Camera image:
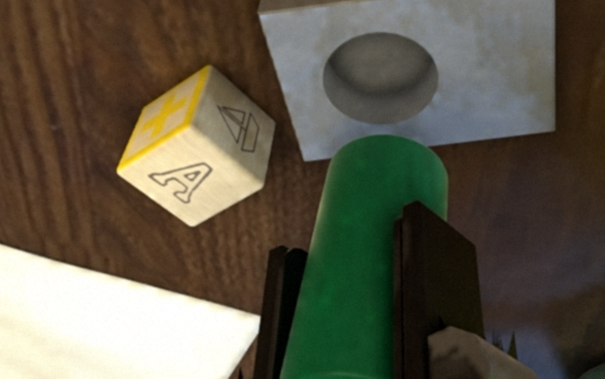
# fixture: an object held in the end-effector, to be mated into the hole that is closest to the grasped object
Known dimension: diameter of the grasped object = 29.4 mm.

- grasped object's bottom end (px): (388, 176)
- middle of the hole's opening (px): (380, 80)
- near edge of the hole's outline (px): (380, 32)
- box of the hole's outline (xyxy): [322, 32, 438, 124]
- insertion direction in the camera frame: [-0.04, -0.61, 0.79]
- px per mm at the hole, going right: 3.8
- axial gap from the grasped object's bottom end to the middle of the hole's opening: 25 mm
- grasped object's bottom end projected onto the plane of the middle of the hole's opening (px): (387, 111)
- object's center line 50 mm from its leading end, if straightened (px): (390, 367)

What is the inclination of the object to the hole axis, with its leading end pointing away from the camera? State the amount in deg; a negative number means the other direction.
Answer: -1.2

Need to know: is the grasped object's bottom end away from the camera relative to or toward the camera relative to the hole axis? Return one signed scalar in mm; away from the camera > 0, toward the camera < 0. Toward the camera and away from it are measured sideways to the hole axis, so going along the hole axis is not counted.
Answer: +11

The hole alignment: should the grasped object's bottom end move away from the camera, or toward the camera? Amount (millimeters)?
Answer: toward, 11 mm

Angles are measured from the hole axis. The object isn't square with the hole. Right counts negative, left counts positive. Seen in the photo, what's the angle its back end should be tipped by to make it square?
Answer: -6.0°

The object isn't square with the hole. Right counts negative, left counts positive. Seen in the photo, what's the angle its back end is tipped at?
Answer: 6.0°
